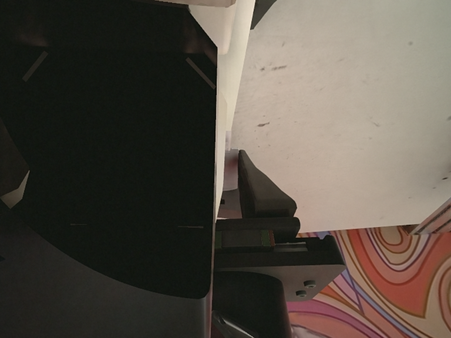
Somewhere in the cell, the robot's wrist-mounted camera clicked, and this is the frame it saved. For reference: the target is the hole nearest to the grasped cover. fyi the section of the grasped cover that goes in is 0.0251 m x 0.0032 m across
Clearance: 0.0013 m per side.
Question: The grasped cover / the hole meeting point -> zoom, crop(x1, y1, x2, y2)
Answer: crop(160, 140, 260, 240)
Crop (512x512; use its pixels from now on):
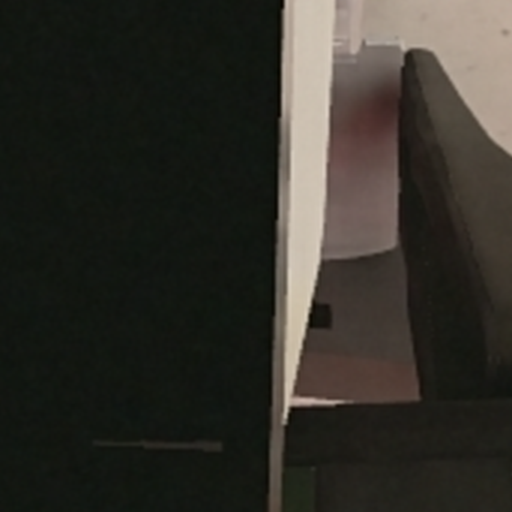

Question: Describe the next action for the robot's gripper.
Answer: Swing the grasped cover's tail end 5° right, pivoting on its leading end. Twist it 8° clockwise, as seen from its tail end. Shift the grasped cover 13.0 mm left and 9.6 mm to the near side. Then push it straight in.

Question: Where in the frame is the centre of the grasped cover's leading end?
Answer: (332, 254)

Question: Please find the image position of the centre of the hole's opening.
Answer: (262, 310)

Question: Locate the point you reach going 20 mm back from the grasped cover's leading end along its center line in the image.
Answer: (329, 196)

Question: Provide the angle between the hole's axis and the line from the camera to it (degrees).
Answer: 26°

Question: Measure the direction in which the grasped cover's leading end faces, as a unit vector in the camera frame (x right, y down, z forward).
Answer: [0.02, 0.60, 0.80]

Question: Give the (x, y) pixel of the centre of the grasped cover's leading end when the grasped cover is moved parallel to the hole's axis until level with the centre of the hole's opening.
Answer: (330, 271)
